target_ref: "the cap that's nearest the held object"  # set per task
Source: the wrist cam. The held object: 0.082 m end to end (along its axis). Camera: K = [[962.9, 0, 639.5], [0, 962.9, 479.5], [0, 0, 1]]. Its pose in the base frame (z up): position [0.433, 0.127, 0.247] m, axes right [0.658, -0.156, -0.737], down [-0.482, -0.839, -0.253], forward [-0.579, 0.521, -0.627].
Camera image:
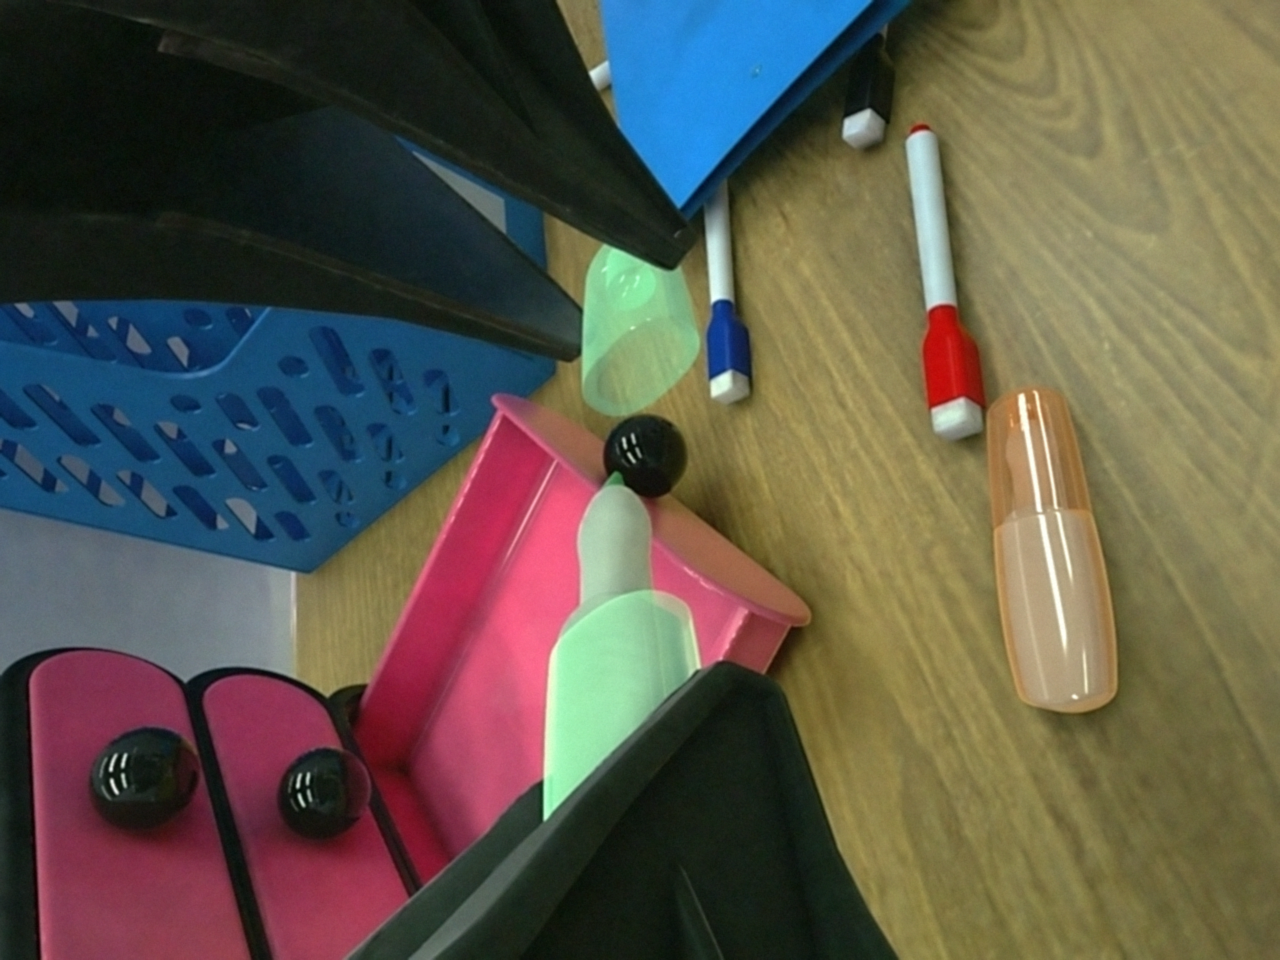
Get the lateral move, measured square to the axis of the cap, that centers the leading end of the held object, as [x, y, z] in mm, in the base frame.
[11.3, 1.5, 1.2]
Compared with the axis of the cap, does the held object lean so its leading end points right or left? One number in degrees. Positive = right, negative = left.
1.1
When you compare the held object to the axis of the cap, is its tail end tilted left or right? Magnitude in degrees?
left, 1.1°
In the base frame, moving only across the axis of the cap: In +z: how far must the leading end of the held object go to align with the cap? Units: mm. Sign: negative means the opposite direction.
1
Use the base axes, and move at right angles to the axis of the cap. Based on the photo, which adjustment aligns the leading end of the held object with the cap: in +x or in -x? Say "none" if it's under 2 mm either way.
+x
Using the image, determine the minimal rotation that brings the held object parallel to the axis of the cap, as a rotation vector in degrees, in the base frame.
[1, 0, 0]
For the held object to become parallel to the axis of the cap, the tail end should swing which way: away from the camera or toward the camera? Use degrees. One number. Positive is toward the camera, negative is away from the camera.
-0.6
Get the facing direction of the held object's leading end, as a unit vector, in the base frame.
[-0.10, 0.97, -0.22]
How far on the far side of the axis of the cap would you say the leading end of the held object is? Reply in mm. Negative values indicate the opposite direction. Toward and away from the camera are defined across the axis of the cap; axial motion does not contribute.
9
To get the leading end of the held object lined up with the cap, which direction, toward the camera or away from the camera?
toward
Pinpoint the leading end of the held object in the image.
(611, 478)
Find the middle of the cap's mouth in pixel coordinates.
(640, 368)
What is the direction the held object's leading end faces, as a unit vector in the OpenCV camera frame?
[-0.05, -0.71, 0.70]
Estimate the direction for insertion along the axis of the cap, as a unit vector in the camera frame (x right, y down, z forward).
[-0.07, -0.71, 0.70]
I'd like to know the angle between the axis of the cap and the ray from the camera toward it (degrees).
39.2°
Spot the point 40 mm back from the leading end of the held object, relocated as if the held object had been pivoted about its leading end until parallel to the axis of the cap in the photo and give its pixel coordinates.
(625, 676)
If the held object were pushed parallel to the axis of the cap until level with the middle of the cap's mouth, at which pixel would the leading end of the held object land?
(606, 410)
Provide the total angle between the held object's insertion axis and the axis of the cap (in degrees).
1.2°
